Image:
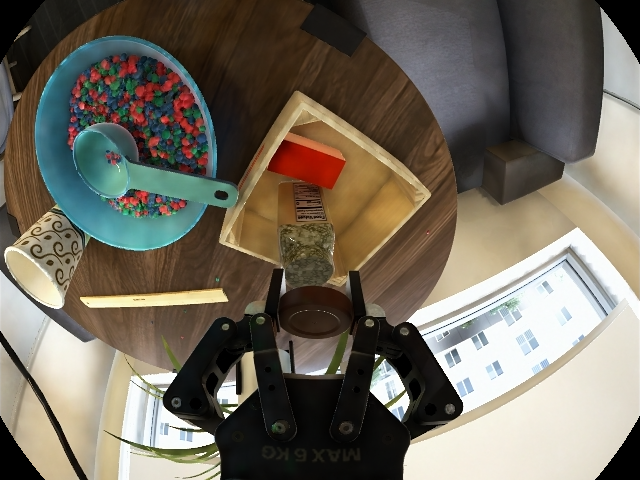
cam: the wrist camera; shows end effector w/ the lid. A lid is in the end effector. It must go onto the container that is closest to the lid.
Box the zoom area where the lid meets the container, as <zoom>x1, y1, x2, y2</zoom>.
<zoom>260, 210, 400, 350</zoom>
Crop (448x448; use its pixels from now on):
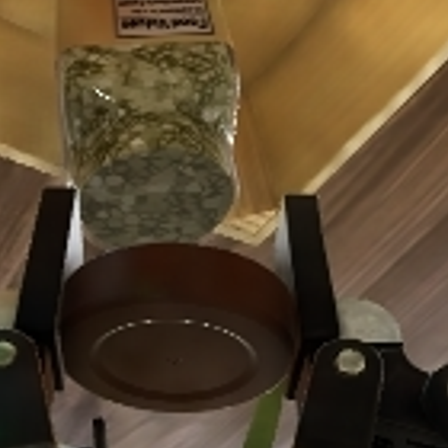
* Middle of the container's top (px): (156,207)
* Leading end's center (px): (176,311)
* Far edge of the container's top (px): (164,259)
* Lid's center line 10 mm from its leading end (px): (174,356)
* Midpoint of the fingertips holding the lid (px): (177,215)
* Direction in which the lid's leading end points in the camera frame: [0.03, -0.66, 0.75]
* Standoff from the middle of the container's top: 28.6 mm
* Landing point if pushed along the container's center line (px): (159,201)
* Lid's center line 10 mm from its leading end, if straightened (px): (183,355)

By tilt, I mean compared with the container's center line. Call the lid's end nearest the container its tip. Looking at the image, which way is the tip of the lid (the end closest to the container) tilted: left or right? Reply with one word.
right

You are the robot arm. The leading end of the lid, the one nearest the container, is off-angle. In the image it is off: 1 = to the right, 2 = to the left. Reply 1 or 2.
1
